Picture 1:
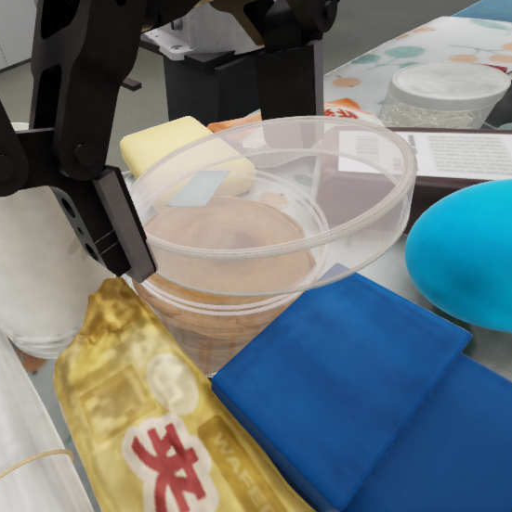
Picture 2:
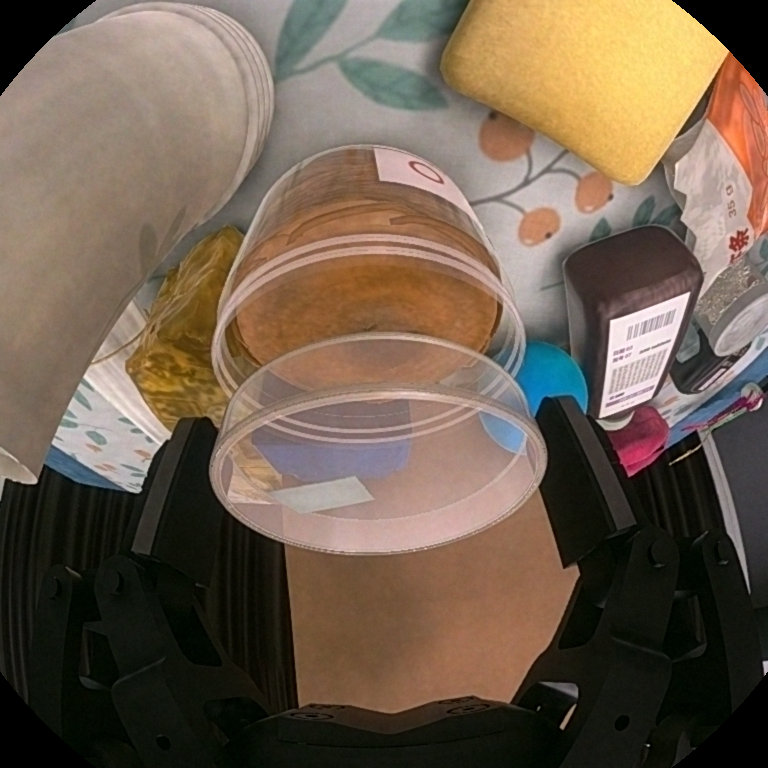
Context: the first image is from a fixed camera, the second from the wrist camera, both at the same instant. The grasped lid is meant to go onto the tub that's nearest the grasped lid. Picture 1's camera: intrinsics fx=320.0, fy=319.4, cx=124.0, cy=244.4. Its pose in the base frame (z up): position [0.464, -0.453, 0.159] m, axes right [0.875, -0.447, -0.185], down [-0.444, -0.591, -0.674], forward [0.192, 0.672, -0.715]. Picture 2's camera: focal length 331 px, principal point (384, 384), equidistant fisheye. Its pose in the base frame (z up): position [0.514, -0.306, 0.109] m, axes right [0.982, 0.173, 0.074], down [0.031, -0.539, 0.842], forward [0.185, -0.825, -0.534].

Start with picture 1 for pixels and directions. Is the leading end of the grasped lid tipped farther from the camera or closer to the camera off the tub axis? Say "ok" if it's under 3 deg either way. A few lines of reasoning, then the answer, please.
If it were straight, the grasped lid would be seen about 49° from end-on
It's seen about 57° from end-on
Its rear end leans 57 - 49 = 8° farther from the camera, so its leading end points closer to the camera
So: closer
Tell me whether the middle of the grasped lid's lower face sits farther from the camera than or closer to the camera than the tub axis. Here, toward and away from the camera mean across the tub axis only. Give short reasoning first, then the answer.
Picture 1: leading end at (249, 207), tub at (216, 223)
Picture 2: leading end at (378, 460), tub at (370, 383)
Let g be the gap along the axis, d the offset away from picture 1's camera, and s the offset to the right in picture 1
s ≈ 11.4 mm
In picture 1 it looks 5.5 mm out along the axis: 0.72 g + 0.69 d - 0.04 s = 5.5
In picture 2 it looks 20.9 mm out along the axis: 0.84 g - 0.33 d + 0.43 s = 20.9
Solving: g = 15.9 mm, d = -8.0 mm
So: closer
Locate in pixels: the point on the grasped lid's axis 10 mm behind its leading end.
(246, 182)
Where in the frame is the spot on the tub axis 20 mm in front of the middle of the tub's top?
(218, 183)
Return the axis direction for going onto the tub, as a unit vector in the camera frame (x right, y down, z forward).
[0.19, 0.67, 0.72]
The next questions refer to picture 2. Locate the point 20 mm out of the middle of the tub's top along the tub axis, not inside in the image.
(375, 457)
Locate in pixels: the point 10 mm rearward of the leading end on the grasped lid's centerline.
(379, 492)
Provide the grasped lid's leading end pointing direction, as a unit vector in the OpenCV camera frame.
[-0.06, -0.69, 0.72]
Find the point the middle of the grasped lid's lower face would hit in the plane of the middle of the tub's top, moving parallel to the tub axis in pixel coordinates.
(374, 408)
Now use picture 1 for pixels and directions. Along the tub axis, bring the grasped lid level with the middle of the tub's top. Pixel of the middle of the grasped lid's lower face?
(246, 238)
